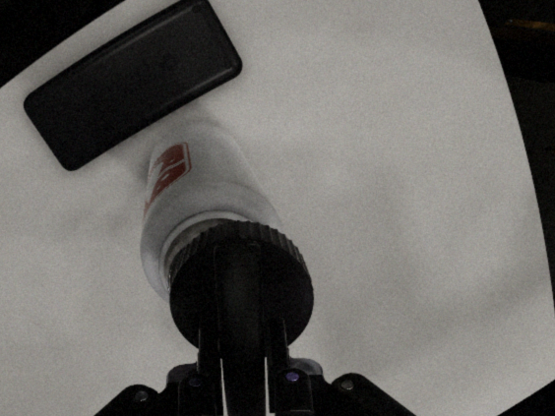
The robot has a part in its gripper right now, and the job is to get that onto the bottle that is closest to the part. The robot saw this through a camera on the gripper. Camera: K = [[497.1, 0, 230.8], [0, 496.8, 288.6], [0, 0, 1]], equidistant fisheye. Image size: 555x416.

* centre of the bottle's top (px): (219, 280)
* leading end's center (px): (241, 281)
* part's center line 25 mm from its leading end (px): (241, 308)
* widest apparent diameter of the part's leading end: 133 px
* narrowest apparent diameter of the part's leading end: 115 px
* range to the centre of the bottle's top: 27.2 cm
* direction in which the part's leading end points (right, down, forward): [0.00, -0.51, 0.86]
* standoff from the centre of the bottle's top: 17.8 mm
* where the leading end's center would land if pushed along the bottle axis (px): (236, 265)
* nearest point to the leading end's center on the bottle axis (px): (222, 297)
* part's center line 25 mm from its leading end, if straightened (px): (248, 307)
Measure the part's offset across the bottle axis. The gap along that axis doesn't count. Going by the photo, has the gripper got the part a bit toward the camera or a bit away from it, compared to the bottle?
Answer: A bit toward the camera, 6.5 mm.
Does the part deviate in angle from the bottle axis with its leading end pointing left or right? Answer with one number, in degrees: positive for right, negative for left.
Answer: 7
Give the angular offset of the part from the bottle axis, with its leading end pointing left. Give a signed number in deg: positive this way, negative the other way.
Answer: -7
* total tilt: 7°
